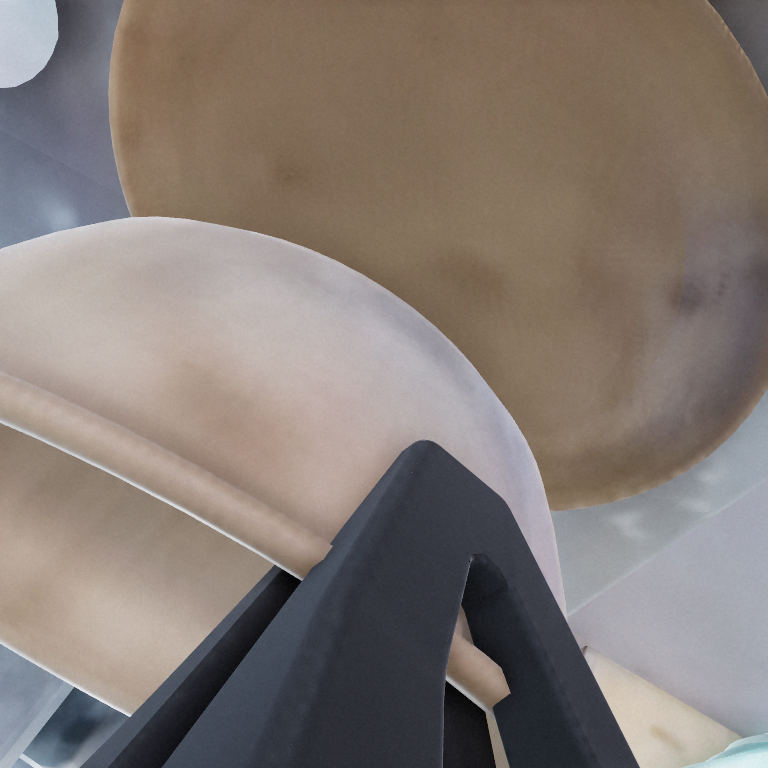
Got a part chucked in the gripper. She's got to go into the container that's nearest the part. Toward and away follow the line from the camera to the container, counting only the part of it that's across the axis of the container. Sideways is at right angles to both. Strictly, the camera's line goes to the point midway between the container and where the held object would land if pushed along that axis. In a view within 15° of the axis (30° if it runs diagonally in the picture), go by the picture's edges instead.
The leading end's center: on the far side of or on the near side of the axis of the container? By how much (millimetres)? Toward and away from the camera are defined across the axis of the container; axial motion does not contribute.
34.6 mm to the far side
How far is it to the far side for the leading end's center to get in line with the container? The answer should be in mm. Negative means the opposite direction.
-34.6
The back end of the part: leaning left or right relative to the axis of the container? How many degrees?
5° right
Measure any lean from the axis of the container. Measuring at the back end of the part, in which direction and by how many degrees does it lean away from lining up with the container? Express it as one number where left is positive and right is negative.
-5°
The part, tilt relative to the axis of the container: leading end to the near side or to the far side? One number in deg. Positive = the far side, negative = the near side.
-1
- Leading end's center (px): [295, 418]
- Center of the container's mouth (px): [398, 275]
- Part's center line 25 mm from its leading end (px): [238, 512]
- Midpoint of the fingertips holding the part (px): [426, 491]
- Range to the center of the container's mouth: 13.2 cm
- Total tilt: 6°
